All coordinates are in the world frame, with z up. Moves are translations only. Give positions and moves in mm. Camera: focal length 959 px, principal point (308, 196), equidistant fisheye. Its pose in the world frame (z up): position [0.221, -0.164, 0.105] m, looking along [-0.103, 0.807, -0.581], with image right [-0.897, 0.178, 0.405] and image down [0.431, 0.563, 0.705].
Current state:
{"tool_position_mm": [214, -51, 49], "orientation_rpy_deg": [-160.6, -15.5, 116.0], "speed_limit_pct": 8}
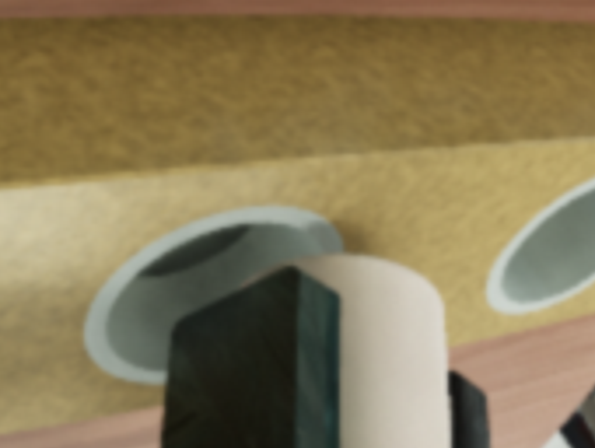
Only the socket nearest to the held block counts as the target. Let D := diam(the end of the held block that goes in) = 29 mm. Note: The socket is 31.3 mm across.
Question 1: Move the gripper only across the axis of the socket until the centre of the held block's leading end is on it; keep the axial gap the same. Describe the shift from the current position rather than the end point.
[14, -5, 0]
